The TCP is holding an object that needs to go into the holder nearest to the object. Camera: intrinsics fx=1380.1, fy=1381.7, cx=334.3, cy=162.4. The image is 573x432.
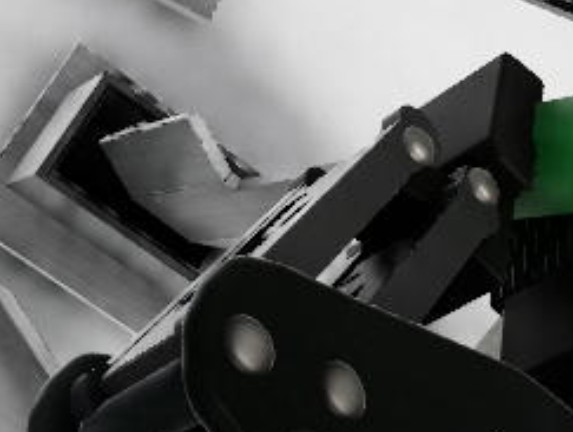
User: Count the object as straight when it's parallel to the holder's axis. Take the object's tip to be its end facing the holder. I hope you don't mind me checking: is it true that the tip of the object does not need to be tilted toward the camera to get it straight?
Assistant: Yes
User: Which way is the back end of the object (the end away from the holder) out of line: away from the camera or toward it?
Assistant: Away from the camera
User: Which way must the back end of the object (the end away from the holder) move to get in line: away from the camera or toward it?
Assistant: Toward it
